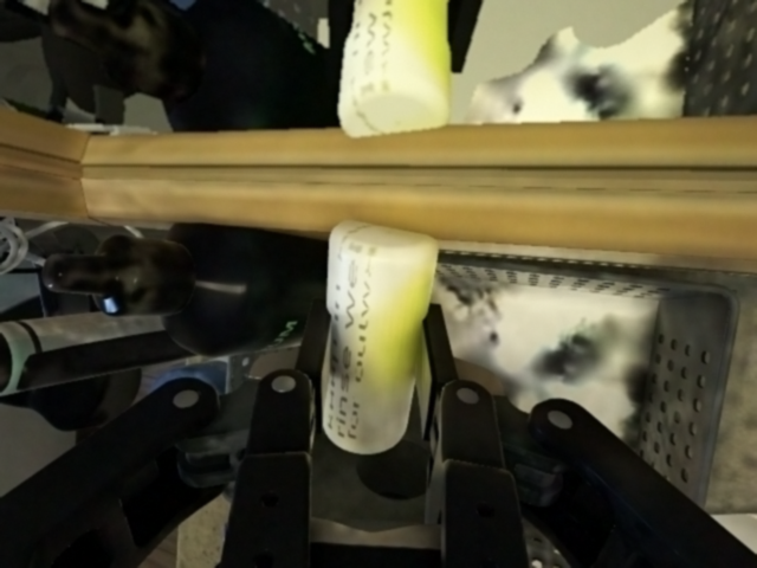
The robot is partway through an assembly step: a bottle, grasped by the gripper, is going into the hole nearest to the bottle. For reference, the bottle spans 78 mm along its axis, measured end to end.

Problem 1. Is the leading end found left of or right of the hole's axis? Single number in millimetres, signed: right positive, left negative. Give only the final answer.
-14
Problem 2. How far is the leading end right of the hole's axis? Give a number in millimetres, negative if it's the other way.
-14
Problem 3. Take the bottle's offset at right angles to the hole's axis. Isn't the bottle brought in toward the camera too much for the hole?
Yes
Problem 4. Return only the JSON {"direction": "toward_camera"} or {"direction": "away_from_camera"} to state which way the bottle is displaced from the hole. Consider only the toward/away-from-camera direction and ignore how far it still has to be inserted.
{"direction": "toward_camera"}
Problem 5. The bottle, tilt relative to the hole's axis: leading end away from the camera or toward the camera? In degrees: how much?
6° away
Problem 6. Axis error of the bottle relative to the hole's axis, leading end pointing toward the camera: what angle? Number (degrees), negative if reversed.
-6
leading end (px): (363, 425)
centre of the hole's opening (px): (396, 466)
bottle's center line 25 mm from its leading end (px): (368, 373)
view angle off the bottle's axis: 42°
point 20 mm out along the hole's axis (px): (401, 426)
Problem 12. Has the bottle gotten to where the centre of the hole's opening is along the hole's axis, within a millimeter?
no
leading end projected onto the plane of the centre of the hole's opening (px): (360, 468)
